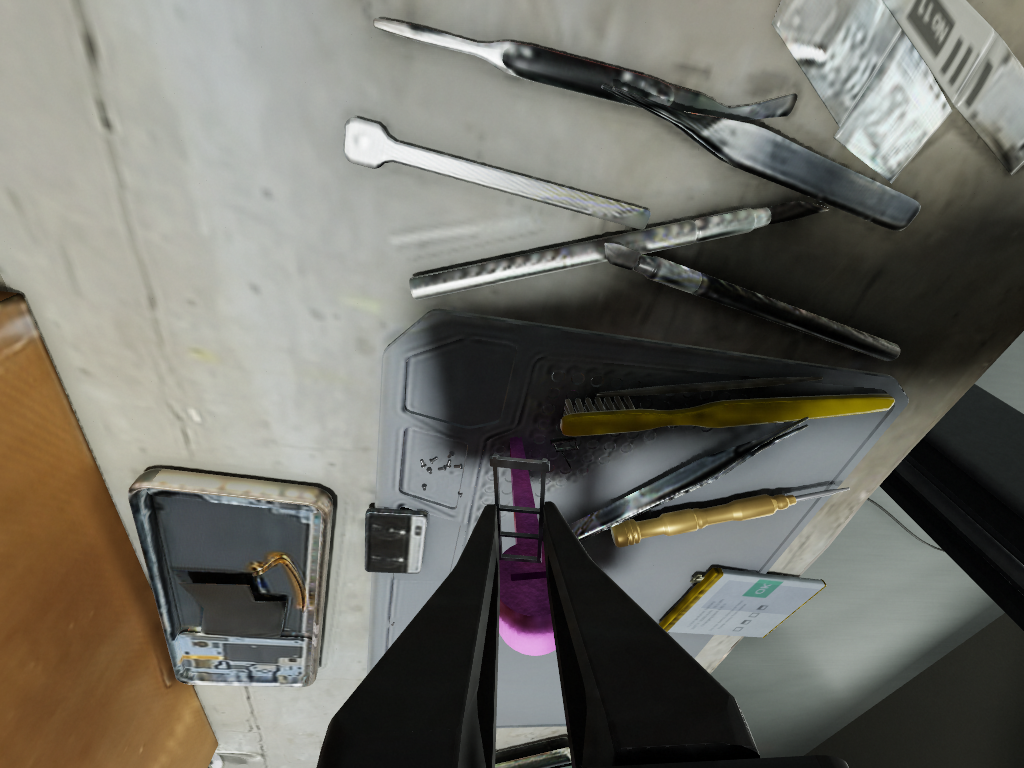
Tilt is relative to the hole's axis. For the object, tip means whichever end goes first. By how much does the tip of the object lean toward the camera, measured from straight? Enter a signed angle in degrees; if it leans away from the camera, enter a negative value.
5.0°

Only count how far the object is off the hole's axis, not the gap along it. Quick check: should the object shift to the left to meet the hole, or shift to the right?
It should shift to the right.

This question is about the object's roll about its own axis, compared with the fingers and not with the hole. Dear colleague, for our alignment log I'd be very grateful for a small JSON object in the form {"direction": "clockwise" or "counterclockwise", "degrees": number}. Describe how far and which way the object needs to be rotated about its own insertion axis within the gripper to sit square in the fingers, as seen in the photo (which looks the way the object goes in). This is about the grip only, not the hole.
{"direction": "counterclockwise", "degrees": 11.1}

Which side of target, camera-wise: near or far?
Far.

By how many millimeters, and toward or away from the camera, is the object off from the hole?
3 mm away from the camera.

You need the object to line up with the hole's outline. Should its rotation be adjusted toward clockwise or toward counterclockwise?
It should be adjusted toward counterclockwise.
